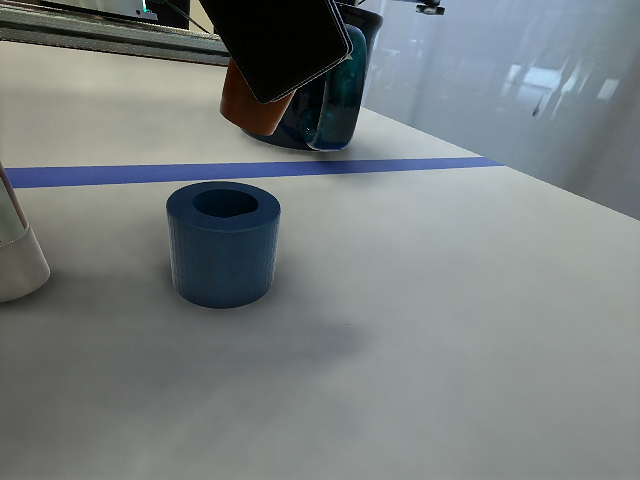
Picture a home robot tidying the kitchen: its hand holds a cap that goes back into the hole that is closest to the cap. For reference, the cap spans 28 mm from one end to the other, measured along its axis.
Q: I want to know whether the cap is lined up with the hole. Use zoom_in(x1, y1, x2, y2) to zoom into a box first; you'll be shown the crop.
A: zoom_in(170, 70, 340, 240)
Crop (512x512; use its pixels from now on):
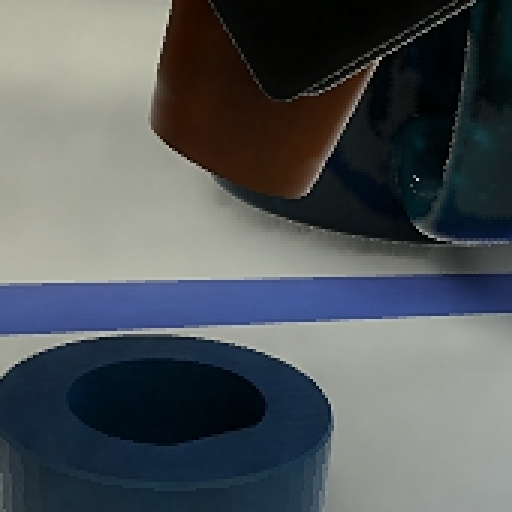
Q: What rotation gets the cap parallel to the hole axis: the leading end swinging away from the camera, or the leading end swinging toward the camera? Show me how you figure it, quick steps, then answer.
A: If it were straight, the cap would be seen about 77° from end-on
It's seen about 73° from end-on
Its upper end leans 77 - 73 = 4° toward the camera, so its leading end points away from the camera
Answer: Toward
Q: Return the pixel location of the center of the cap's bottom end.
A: [231, 154]
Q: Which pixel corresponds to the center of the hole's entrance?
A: [169, 399]
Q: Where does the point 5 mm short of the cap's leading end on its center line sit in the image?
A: [251, 99]
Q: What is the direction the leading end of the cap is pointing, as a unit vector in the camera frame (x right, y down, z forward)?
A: [-0.45, 0.75, 0.48]
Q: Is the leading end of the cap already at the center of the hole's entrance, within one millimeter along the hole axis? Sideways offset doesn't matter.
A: No
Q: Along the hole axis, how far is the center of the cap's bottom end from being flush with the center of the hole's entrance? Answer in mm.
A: 24.3 mm
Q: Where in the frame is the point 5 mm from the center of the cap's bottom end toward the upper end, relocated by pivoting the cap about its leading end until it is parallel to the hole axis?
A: [233, 93]
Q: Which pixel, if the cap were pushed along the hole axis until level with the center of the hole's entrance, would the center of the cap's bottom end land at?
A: [220, 403]
